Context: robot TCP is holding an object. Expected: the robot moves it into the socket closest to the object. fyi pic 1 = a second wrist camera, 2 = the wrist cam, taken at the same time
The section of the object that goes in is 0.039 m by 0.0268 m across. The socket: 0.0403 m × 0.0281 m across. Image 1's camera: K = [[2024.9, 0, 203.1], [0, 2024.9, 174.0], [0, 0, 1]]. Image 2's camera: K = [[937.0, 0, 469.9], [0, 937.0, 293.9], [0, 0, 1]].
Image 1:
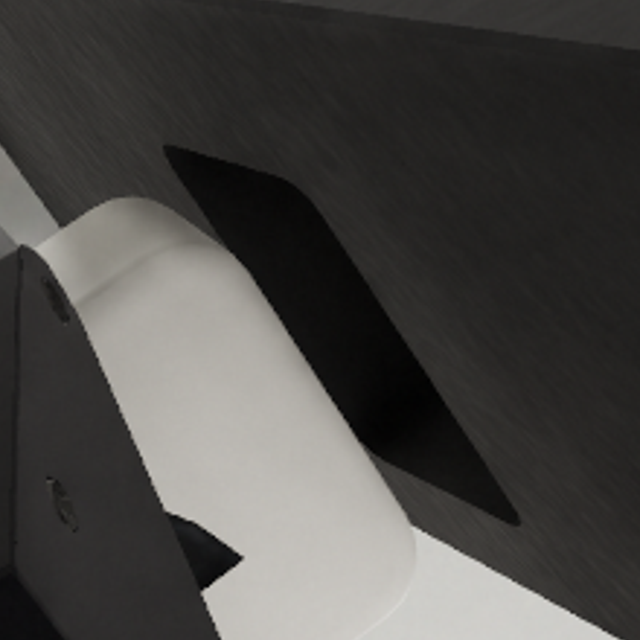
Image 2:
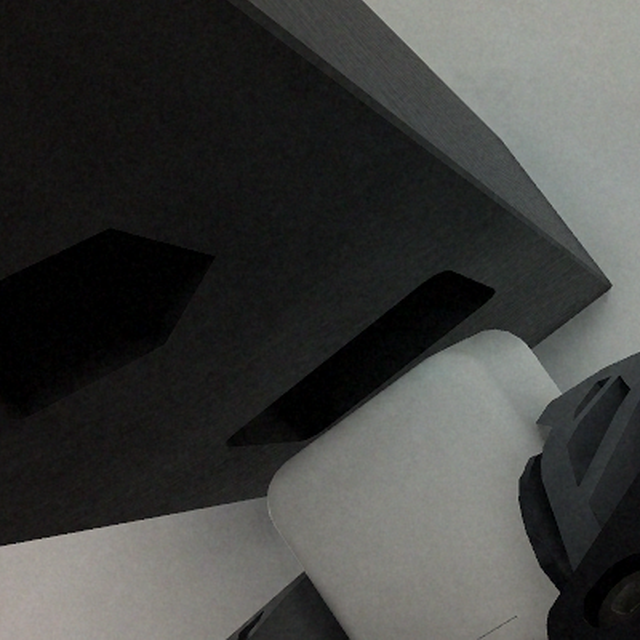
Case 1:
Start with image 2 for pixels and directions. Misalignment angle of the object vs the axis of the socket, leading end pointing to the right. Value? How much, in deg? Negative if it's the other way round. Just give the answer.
-1
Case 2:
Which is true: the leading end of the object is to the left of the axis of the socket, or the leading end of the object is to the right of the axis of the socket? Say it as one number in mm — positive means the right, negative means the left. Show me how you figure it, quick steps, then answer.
Leading end at (382, 396), socket at (368, 364)
Gap along the axis ≈ 5.2 mm
Pushed straight in, it lands at (363, 367)
Its miss has a component of 6.0 px to the left
Scale that way ≈ 6.87 px/mm
Offset = 6.0 / 6.87 = 0.9 mm
Answer: -0.9
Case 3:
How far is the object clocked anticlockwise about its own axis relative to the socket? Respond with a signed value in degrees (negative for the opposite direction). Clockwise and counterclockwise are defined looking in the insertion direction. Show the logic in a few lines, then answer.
Across its leading end, its midline runs from (298, 458) to (472, 330)
Matched to the socket, that would run from (293, 461) to (475, 329)
So it's rolled about 6° anticlockwise
Answer: 6
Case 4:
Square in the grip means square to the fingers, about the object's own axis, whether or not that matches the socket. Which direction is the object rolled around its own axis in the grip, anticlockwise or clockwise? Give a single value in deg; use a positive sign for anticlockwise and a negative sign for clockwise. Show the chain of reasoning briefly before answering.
Across its leading end, its midline runs from (298, 458) to (472, 330)
Square in the fingers, that would run from (292, 461) to (476, 329)
So it's rolled about 7° anticlockwise
Answer: 7
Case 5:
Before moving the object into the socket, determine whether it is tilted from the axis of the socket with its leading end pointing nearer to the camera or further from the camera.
Nearer
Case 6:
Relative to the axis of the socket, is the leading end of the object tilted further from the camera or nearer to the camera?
Nearer
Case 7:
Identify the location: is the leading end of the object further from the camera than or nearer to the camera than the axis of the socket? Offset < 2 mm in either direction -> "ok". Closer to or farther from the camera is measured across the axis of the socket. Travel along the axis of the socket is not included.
ok
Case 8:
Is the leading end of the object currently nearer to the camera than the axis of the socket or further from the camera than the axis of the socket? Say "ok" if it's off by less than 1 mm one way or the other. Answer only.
ok
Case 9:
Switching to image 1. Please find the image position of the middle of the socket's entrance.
(337, 332)
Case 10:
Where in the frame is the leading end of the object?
(292, 364)
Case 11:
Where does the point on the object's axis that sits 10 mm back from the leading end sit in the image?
(200, 430)
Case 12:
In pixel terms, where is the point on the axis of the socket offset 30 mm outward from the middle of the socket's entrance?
(87, 560)
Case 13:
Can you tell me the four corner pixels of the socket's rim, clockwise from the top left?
(152, 139), (301, 183), (533, 536), (366, 452)
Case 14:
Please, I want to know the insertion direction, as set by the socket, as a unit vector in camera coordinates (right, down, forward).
[0.73, -0.63, 0.27]
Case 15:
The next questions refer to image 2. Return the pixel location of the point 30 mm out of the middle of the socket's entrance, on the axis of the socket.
(483, 538)
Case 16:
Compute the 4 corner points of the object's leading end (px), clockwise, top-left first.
(255, 482), (444, 343), (496, 319), (334, 437)
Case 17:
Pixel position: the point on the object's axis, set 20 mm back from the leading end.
(461, 511)
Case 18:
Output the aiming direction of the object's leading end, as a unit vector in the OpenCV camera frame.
[-0.57, -0.81, 0.09]
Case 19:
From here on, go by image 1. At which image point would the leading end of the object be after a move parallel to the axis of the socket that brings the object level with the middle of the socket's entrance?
(334, 326)
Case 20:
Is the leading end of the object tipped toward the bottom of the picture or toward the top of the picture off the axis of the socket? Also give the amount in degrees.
7° down
